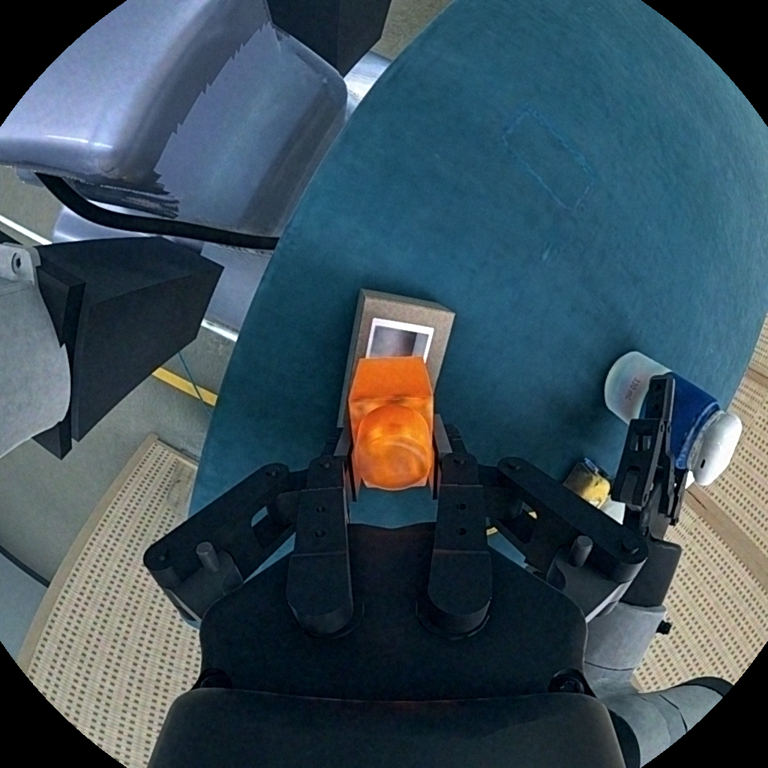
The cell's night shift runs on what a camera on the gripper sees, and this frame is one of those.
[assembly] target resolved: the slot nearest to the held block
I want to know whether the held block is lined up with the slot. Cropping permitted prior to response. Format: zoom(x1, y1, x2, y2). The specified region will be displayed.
zoom(240, 260, 540, 560)
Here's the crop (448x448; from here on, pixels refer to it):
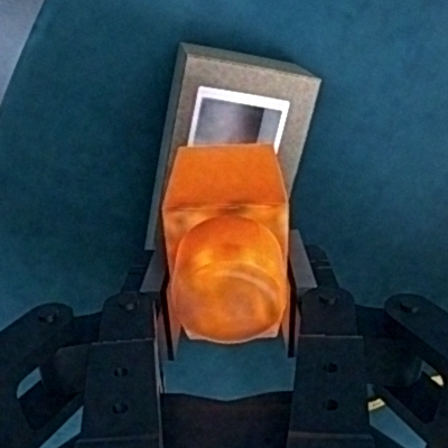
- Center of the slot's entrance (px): [225, 182]
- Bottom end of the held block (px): [229, 230]
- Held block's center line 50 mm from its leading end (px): [229, 332]
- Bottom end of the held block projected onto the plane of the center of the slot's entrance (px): [218, 196]

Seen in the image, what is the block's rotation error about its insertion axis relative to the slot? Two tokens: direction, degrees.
anticlockwise 14.5

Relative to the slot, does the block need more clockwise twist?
Yes.

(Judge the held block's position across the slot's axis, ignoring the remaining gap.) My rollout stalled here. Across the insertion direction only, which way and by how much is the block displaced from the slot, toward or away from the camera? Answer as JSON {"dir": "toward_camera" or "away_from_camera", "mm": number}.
{"dir": "away_from_camera", "mm": 4.6}

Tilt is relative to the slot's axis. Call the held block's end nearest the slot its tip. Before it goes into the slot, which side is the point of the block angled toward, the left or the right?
It's angled toward the right.

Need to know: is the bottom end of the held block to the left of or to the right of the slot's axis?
Left

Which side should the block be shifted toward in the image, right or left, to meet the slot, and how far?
Right, 4.6 mm
